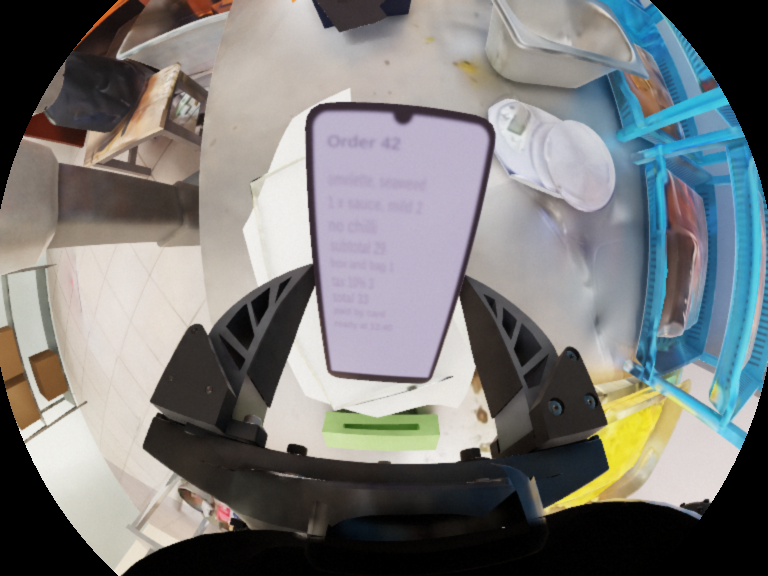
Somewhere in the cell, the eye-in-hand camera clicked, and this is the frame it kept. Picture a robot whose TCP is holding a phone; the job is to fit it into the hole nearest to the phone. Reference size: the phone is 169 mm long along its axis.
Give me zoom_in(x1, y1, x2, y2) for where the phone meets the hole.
zoom_in(140, 30, 610, 500)
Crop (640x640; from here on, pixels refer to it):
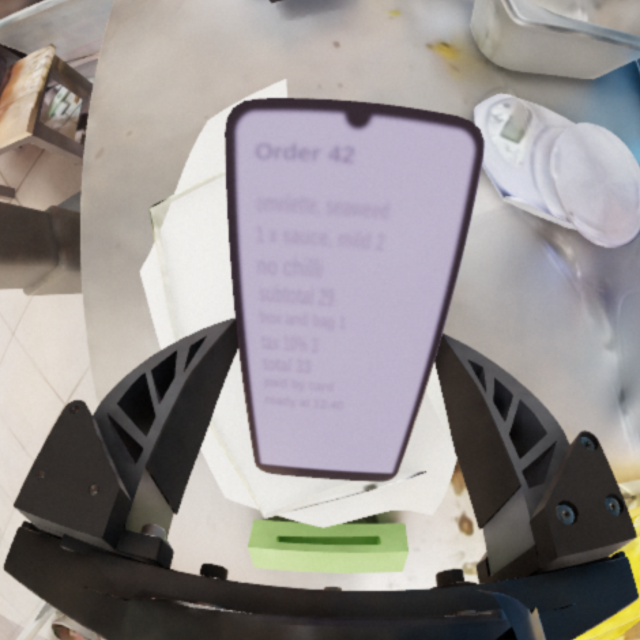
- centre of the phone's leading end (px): [325, 475]
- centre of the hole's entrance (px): [328, 540]
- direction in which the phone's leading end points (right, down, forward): [-0.06, 0.79, 0.61]
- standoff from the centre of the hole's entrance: 87.5 mm
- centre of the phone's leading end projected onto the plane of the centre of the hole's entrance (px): [327, 555]
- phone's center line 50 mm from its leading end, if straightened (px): [323, 400]
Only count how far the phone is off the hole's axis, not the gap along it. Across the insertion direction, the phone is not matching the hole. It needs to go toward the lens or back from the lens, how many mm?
Back from the lens, 13.5 mm.
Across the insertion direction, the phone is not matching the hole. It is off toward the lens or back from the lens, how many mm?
Toward the lens, 13.5 mm.
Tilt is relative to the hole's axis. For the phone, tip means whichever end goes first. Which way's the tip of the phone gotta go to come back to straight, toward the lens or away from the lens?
Toward
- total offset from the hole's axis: 13.5 mm
